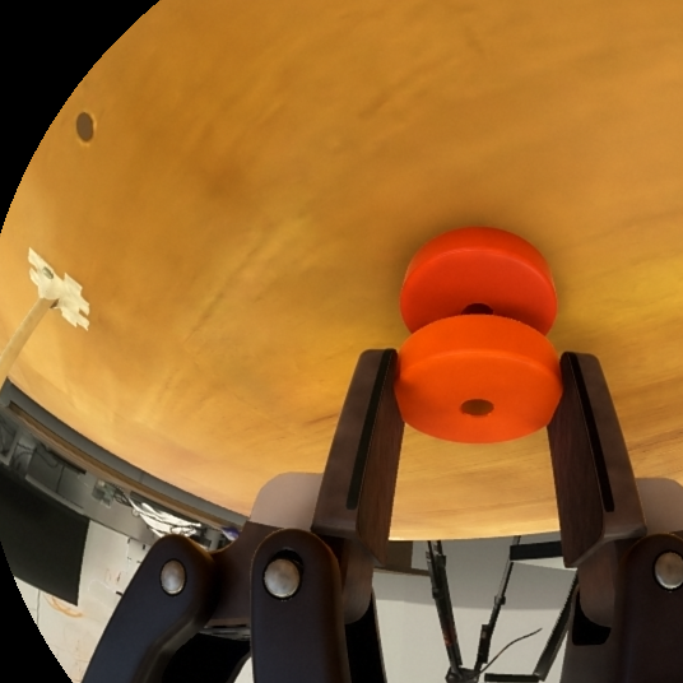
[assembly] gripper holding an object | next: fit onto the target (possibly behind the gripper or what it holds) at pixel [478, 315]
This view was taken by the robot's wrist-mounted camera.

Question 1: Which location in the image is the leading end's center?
[477, 371]
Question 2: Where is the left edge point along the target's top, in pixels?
[399, 314]
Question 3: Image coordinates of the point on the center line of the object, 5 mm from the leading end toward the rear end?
[477, 390]
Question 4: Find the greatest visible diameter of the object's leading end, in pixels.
163 px
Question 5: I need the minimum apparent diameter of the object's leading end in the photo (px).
100 px
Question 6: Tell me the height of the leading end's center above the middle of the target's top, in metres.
0.0110 m
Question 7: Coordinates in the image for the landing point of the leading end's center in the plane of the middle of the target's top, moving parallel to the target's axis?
[478, 335]
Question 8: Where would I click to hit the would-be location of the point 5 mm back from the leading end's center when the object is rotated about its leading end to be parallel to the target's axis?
[476, 390]
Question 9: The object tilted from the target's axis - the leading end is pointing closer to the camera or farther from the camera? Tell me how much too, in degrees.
0°
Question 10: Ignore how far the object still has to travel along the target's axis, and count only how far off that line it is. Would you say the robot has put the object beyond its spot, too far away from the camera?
Yes
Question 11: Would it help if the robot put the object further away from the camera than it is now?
No
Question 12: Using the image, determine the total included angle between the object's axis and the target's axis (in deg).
1°
